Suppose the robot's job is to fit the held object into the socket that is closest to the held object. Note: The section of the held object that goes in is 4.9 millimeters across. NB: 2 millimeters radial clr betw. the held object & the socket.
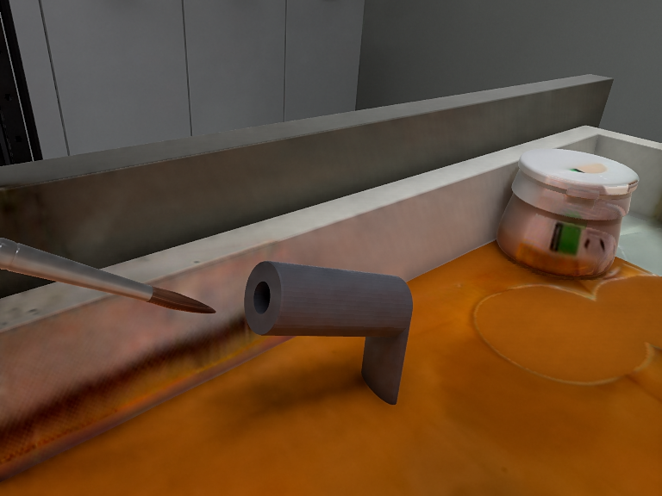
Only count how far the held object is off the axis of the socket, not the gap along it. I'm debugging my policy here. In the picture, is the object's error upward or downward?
Downward
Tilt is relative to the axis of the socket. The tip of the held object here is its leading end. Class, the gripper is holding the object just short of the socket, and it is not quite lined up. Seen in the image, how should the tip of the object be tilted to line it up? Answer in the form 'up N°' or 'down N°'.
up 11°
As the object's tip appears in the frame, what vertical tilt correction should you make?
Tip tilted up
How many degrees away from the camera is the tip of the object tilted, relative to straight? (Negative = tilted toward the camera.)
7°
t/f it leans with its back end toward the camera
true
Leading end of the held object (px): (215, 312)
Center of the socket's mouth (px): (261, 297)
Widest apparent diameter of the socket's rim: 33 px
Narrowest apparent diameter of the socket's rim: 16 px
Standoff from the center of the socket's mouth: 13 mm
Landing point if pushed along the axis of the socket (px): (260, 313)
